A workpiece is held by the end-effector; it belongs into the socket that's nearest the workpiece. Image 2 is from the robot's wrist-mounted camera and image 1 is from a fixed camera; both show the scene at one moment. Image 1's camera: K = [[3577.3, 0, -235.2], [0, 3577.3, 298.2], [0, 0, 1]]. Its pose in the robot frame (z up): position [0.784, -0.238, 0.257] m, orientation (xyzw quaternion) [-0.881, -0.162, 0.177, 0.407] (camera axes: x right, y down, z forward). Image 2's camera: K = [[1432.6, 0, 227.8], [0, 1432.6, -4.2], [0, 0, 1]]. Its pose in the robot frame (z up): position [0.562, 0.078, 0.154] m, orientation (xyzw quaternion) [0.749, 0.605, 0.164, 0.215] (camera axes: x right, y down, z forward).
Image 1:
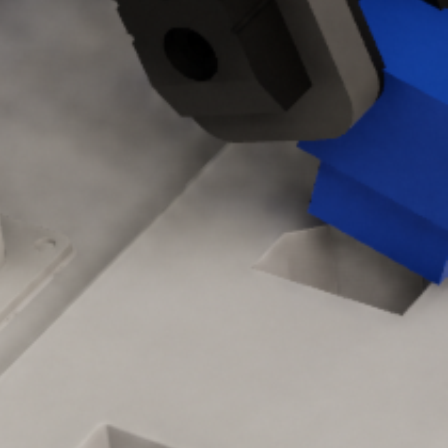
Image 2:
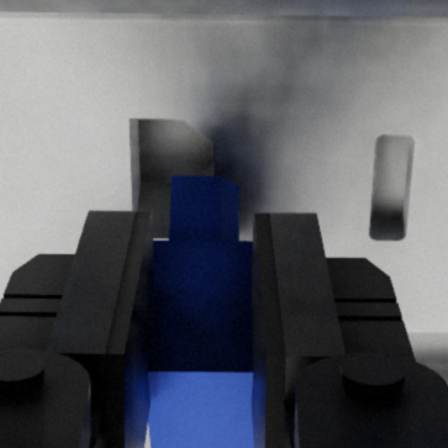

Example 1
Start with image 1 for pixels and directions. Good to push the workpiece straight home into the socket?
Not yet. Swing the workpiece's back end 14.3° left and 9.6° away from the camera, pivoting on its leading end. Shift the workpiece 4.7 mm left and 2.0 mm toward the camera. Then slide it straight in.
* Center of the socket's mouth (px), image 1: (350,263)
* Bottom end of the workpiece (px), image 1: (391,227)
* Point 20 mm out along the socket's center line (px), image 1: (335,114)
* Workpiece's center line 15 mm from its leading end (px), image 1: (418,130)
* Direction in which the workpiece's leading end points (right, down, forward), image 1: [-0.06, 0.66, 0.75]
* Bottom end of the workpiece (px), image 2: (206,213)
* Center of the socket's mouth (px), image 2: (172,180)
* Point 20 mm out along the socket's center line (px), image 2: (164,294)
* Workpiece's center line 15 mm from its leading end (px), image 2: (204,323)
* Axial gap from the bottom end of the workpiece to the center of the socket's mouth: 2.9 mm
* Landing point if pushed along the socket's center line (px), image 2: (207,198)
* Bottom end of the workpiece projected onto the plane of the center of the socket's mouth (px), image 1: (393,248)
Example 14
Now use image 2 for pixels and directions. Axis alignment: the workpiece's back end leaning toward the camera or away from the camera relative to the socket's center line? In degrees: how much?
17.2° away
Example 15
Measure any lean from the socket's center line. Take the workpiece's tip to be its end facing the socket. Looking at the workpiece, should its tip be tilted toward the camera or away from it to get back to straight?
away
